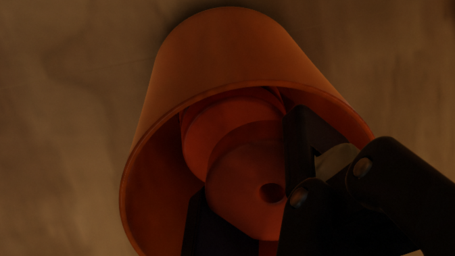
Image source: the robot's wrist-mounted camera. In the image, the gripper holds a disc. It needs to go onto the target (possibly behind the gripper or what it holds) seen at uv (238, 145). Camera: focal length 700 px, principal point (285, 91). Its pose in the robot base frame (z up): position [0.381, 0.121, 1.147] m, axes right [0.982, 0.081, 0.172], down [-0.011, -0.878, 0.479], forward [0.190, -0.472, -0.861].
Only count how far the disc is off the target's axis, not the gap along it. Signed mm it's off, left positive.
-8.1 mm
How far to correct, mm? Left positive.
8.1 mm
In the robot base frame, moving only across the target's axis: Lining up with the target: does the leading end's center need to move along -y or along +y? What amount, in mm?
-y, 10.3 mm
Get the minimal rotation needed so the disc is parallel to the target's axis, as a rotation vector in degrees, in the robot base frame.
[-3, 9, 0]
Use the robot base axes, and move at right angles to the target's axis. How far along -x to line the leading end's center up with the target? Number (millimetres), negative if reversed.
5.7
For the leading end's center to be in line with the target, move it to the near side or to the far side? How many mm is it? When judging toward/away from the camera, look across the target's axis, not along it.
far side, 8.5 mm
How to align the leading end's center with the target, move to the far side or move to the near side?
far side
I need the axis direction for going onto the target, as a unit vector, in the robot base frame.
[0.00, 0.00, -1.00]
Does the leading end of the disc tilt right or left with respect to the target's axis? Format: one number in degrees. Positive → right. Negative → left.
9
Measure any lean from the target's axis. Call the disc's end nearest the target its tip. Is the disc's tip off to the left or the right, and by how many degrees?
The right, 9°
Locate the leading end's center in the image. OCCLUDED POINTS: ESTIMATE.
(271, 170)
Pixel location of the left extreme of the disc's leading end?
(208, 179)
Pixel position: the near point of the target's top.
(226, 98)
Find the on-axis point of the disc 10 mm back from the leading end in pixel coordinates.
(271, 193)
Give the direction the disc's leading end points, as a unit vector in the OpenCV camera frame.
[-0.01, -0.52, 0.85]
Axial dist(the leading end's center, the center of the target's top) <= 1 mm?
no
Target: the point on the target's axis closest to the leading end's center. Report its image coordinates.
(249, 200)
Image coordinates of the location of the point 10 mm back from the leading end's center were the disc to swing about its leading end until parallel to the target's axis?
(277, 191)
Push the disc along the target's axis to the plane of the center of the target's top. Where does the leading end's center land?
(257, 118)
